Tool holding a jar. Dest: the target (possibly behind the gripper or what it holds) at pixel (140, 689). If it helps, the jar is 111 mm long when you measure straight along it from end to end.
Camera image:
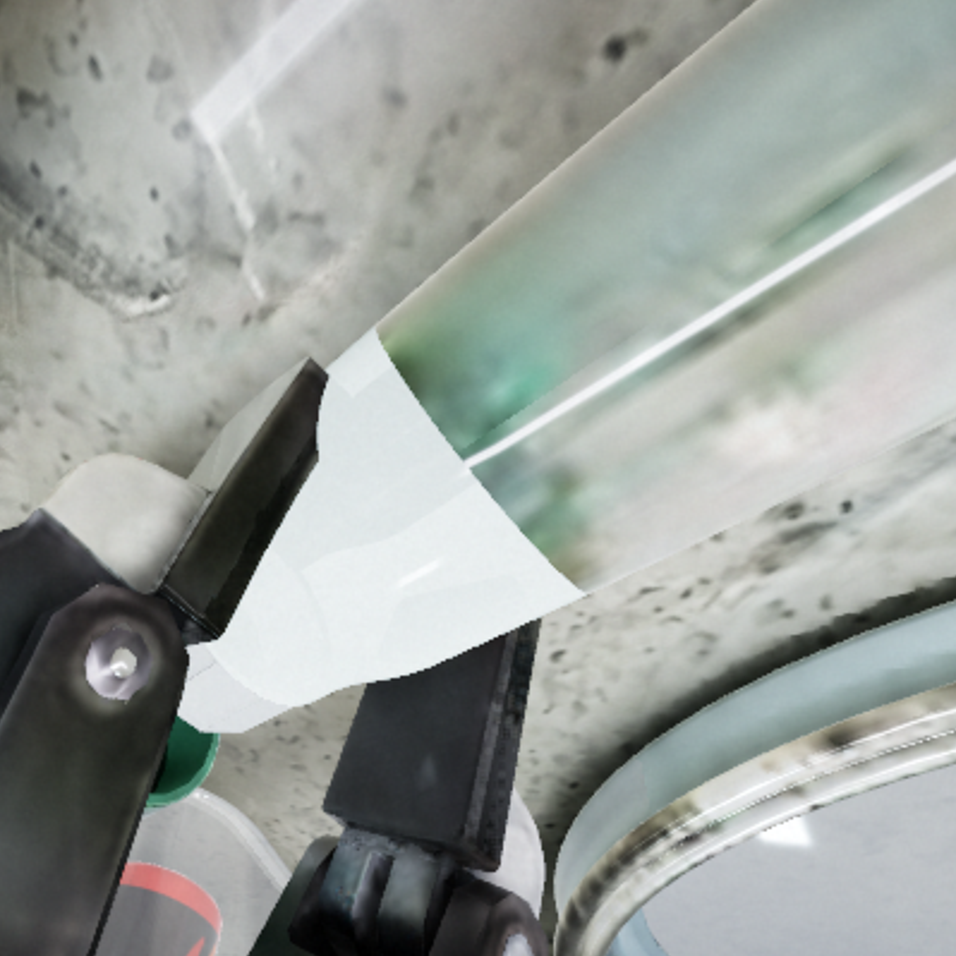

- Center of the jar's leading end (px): (201,634)
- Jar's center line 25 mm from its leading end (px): (303,565)
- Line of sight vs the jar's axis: 50°
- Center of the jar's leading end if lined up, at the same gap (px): (197,650)
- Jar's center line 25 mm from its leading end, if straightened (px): (303,561)
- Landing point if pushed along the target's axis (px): (146,673)

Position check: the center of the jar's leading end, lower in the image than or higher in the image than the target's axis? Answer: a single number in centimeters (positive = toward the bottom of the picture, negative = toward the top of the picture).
-0.2

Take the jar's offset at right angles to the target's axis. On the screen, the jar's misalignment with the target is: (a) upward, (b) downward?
(a) upward

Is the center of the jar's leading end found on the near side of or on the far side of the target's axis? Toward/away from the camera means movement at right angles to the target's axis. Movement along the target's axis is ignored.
Far side

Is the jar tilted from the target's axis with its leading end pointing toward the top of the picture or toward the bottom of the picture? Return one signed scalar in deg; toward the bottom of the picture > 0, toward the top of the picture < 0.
-1

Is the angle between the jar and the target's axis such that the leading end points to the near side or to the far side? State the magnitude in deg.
2° to the far side

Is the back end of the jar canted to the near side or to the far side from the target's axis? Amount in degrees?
2° to the near side
